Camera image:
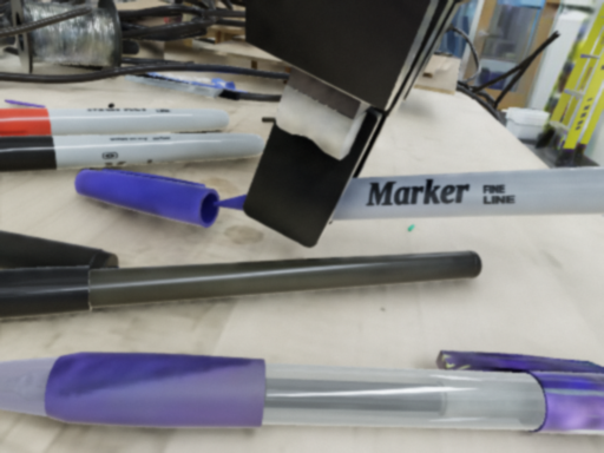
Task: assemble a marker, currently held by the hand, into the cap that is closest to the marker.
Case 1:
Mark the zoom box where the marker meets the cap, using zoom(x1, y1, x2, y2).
zoom(150, 150, 270, 270)
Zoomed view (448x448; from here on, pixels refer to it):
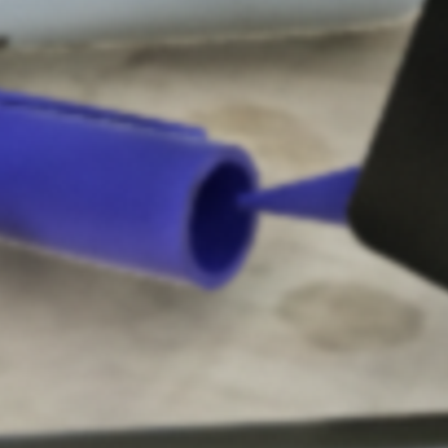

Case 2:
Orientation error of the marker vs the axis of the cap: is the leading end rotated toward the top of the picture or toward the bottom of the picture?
Down

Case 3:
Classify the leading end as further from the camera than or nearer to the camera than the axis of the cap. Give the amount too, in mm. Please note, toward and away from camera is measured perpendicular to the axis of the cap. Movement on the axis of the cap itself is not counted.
2 mm nearer

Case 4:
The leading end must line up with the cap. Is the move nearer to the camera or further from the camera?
Further
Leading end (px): (237, 202)
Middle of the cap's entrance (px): (222, 217)
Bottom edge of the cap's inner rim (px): (210, 275)
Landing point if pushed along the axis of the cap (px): (213, 197)
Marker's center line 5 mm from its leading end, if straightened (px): (293, 213)
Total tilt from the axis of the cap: 12 degrees
